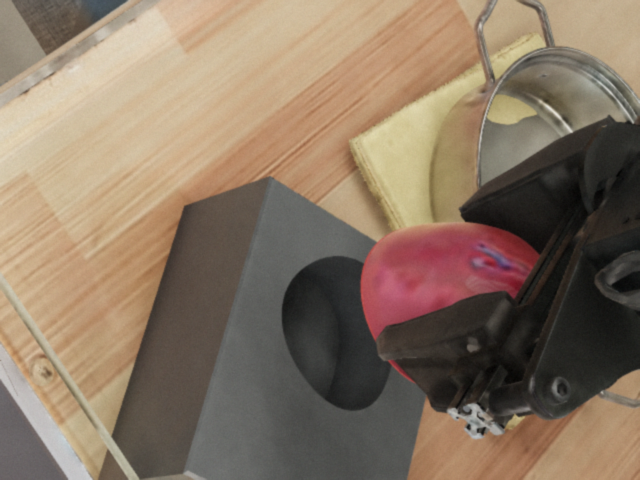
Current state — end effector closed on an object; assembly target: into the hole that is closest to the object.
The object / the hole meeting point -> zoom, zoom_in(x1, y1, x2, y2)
zoom_in(220, 120, 580, 480)
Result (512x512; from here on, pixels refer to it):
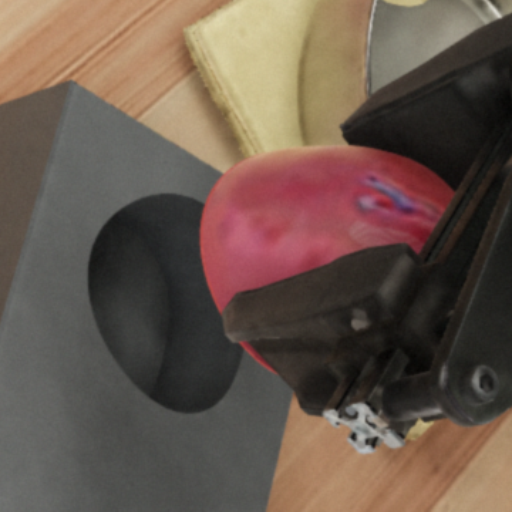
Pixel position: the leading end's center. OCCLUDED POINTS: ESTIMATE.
[284, 264]
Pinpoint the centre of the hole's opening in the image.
[175, 301]
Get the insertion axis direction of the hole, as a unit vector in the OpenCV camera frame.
[-0.63, 0.18, 0.75]
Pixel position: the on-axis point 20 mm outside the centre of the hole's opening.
[243, 286]
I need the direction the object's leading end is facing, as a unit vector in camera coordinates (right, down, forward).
[-0.64, 0.16, 0.75]
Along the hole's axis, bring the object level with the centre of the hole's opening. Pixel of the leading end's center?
[174, 288]
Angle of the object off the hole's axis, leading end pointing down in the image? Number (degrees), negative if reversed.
-1
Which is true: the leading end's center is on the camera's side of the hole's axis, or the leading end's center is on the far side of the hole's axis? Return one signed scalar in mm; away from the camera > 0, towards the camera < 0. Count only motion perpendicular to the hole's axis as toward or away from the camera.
1
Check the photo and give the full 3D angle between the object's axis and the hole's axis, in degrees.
1°
